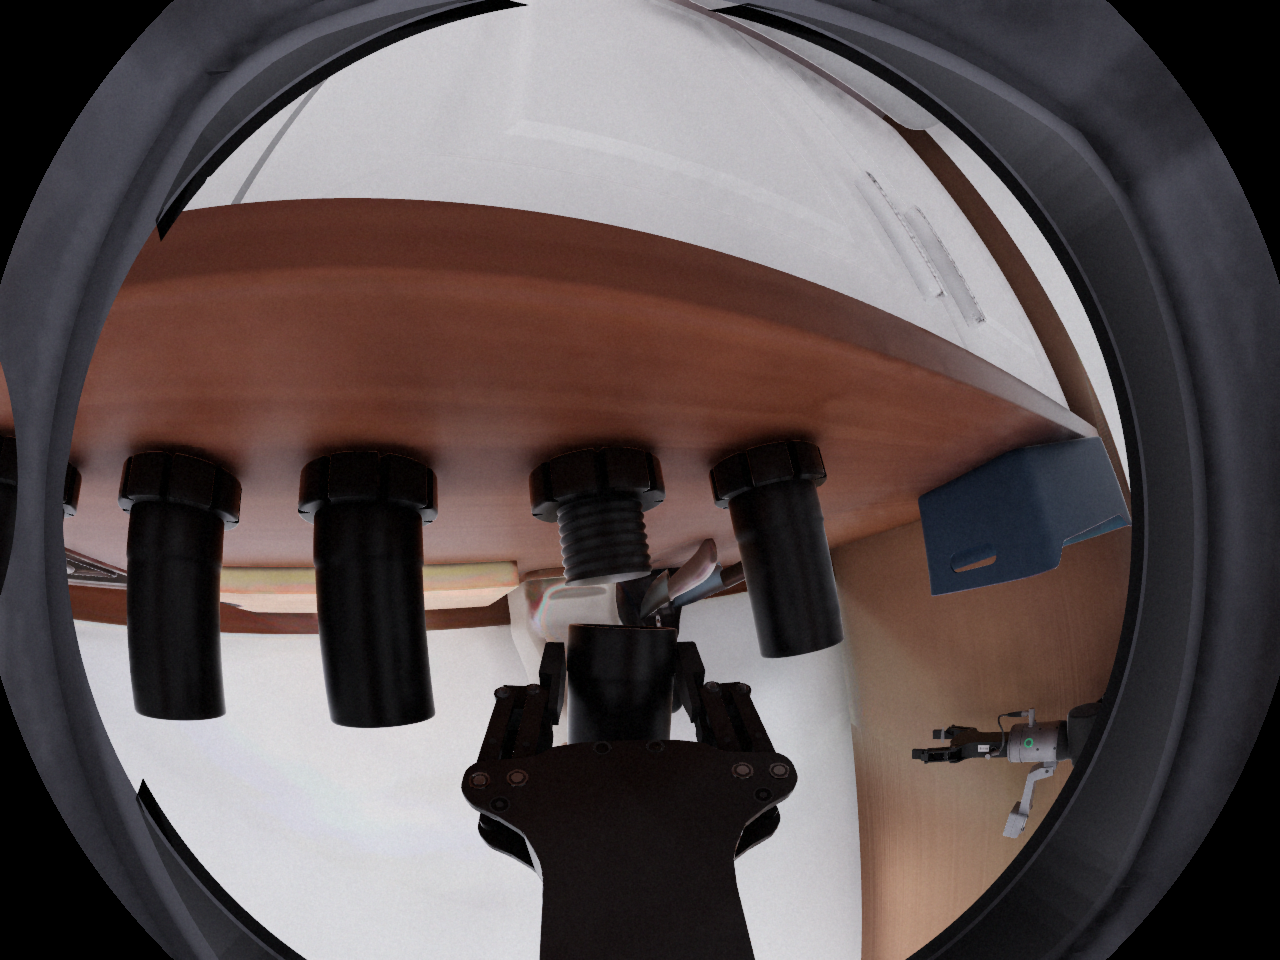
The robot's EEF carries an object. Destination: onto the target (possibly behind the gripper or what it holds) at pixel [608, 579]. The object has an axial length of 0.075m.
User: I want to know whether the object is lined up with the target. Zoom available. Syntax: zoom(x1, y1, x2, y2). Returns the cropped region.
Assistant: zoom(470, 490, 750, 770)
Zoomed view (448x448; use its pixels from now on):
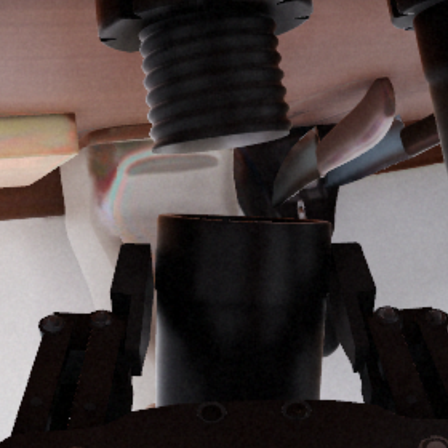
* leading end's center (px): [244, 218]
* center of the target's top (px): [221, 143]
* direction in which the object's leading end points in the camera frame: [0.04, -0.96, 0.28]
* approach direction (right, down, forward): [-0.15, -0.94, 0.29]
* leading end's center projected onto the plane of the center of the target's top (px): [233, 142]
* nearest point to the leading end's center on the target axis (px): [232, 220]
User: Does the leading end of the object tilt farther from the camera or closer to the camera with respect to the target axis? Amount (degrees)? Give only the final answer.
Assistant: 1 deg closer
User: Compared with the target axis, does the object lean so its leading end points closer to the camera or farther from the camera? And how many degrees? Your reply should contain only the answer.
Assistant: 1 deg closer
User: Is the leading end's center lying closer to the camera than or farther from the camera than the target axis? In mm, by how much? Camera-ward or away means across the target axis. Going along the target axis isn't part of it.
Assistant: Unclear from this view: probably between 3.0 mm closer and 15.0 mm farther. I'd look again from closer, or from another side.
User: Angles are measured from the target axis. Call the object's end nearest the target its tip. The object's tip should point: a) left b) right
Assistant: a
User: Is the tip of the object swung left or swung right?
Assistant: It's swung right.
